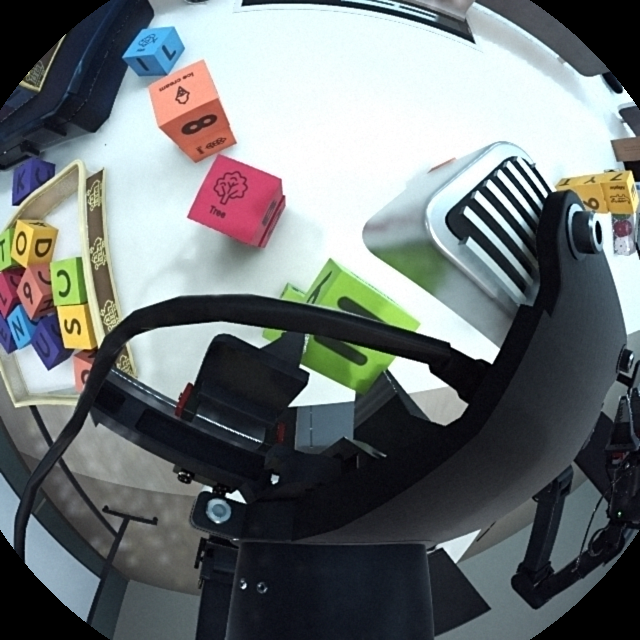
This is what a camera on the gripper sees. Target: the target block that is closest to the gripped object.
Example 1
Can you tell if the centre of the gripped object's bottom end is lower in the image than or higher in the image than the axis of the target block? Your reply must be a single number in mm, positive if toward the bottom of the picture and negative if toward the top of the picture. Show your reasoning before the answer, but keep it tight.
Leading end at [340, 308], target block at [299, 326]
Gap along the axis ≈ 58.9 mm
Pushed straight on, it lands at [327, 294]
Its miss has a component of 30.8 px toward the top of the picture
Scale that way ≈ 1.12 px/mm
Offset = 30.8 / 1.12 = 27.5 mm
Answer: -27.5
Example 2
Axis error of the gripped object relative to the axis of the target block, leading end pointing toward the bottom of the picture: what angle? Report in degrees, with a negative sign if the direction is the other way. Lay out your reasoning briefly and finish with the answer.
Leading end at [340, 308]
10 mm back along its center line: [342, 313]
If it were straight, that would be at [343, 312]
The difference has a component of 1.5 px toward the bottom of the picture
At about 1.58 px/mm, that's 1.5 / 1.58 = 0.9 mm
Its rear end leans asin(0.9 / 10) = 5° that way, so its leading end points toward the top of the picture
Answer: -5
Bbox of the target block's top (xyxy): [261, 288, 337, 361]
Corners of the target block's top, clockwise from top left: [288, 288], [337, 315], [309, 361], [261, 336]
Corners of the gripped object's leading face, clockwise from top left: [329, 256], [390, 297], [349, 354], [288, 321]
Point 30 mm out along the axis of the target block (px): [300, 336]
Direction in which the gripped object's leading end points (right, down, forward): [-0.08, -0.35, 0.94]
